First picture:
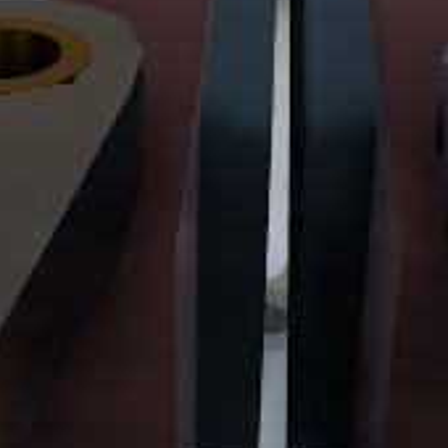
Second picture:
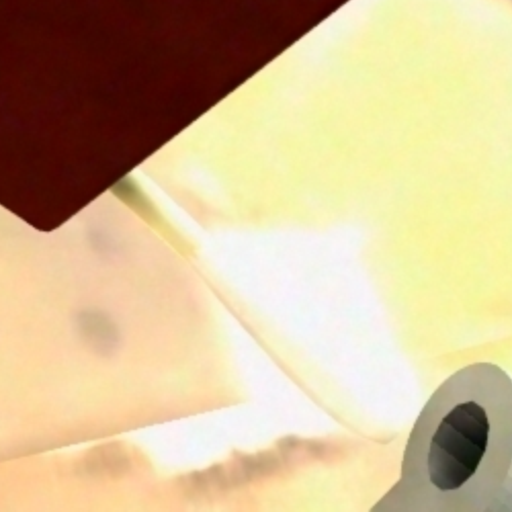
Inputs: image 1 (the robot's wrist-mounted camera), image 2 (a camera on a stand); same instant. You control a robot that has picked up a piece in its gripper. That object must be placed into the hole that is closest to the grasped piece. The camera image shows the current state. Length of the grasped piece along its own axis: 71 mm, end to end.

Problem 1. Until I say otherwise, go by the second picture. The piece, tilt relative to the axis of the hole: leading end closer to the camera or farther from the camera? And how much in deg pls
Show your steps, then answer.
If it were straight, the piece would be seen about 60° from end-on
It's seen about 46° from end-on
Its tail end leans 60 - 46 = 14° closer to the camera, so its leading end points farther from the camera
Final answer: Farther, 14°

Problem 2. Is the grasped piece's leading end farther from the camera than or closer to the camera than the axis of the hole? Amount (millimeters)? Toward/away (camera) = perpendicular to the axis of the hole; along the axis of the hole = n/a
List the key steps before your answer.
The second picture: leading end at (395, 431), hole at (457, 444)
The first picture: leading end at (267, 275), hole at (261, 316)
Let g be the gap along the axis, d the offset away from the second picture's camera, and s the offset downward in the second picture
s ≈ 1.9 mm
In the second picture it looks 3.9 mm out along the axis: 0.85 g + 0.53 d - 0.01 s = 3.9
In the first picture it looks -0.2 mm across the axis (right is positive): 0.63 d - 0.77 s = -0.2
Solving: g = 3.4 mm, d = 2.0 mm
Final answer: Farther, 2.0 mm
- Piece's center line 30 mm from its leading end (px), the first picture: (279, 30)
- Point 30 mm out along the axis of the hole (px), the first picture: (314, 43)
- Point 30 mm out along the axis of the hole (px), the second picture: (126, 189)
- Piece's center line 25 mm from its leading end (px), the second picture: (167, 220)
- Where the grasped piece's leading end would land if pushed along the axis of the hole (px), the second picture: (430, 459)
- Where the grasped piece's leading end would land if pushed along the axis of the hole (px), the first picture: (262, 302)
